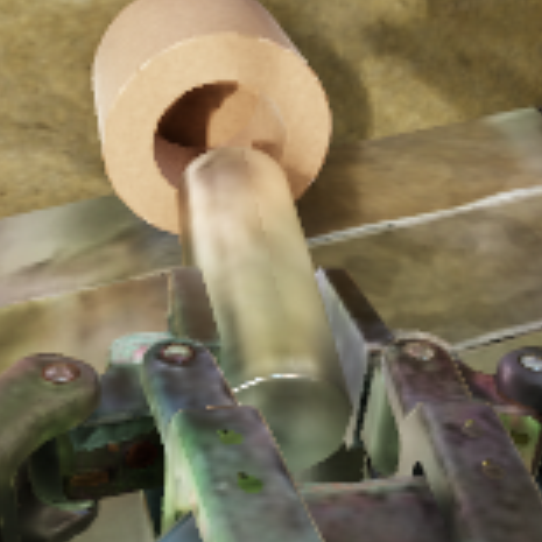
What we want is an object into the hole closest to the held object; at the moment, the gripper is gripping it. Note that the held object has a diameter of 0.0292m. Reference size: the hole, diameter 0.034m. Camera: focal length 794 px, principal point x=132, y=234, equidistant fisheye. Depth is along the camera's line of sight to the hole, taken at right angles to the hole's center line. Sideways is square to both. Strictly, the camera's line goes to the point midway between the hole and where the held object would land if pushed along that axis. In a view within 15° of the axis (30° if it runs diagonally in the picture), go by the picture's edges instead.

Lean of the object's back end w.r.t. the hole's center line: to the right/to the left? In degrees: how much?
left, 5°
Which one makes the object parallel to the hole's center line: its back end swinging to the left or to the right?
right
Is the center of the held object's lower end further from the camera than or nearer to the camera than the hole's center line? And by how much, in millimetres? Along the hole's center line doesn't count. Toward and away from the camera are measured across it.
further, 14.4 mm
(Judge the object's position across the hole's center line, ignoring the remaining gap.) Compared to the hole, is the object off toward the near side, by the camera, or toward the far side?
Toward the far side, 14.4 mm.
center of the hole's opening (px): x=220, y=143
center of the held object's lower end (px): x=232, y=193
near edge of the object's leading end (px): x=214, y=147
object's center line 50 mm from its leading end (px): x=258, y=327
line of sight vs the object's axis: 34°
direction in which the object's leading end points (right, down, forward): [-0.01, -0.59, 0.81]
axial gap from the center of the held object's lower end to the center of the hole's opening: 1.5 mm
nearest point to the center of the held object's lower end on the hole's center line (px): x=221, y=146
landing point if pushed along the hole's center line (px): x=230, y=190
